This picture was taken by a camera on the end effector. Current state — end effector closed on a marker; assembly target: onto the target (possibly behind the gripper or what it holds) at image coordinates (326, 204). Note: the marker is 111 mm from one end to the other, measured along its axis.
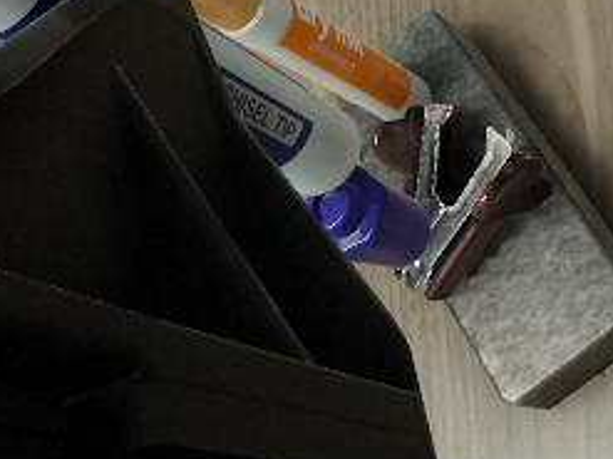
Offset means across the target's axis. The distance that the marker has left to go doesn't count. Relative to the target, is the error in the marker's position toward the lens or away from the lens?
Away from the lens

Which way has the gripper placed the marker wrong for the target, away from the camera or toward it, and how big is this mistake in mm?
Away from the camera, 3.0 mm.

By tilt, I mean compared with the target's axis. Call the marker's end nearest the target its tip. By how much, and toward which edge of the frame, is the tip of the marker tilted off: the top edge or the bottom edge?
3.7° toward the bottom edge

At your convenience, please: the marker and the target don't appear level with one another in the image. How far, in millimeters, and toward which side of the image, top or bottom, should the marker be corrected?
Toward the bottom, 9.0 mm

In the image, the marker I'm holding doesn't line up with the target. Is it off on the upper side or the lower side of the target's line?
upper

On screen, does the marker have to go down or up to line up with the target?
Down
